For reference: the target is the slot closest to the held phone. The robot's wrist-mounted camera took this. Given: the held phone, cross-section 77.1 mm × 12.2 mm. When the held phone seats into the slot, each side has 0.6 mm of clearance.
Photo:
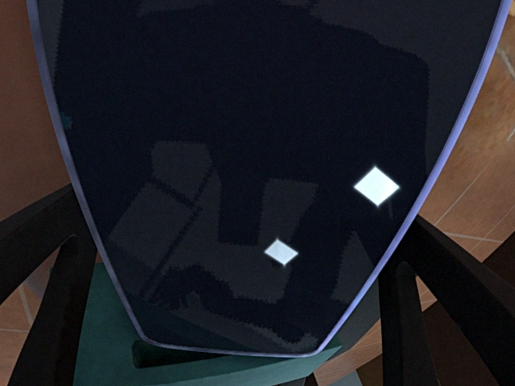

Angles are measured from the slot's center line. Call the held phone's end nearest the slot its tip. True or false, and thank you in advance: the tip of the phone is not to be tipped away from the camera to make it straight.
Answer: True

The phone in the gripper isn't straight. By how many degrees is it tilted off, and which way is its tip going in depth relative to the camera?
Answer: 2°, tip away from the camera

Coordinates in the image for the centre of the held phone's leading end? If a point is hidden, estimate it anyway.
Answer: [231, 342]

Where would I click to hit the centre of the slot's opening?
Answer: [219, 343]

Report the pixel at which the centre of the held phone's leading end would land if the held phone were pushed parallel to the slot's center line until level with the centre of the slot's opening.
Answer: [230, 345]

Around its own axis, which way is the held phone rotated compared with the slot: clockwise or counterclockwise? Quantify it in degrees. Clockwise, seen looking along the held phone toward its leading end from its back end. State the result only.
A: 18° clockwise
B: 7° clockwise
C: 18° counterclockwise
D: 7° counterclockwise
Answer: A

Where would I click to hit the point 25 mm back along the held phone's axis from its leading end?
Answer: [233, 318]

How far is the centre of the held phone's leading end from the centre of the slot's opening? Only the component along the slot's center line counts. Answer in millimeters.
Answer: 3.1 mm

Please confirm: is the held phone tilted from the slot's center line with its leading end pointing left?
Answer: no
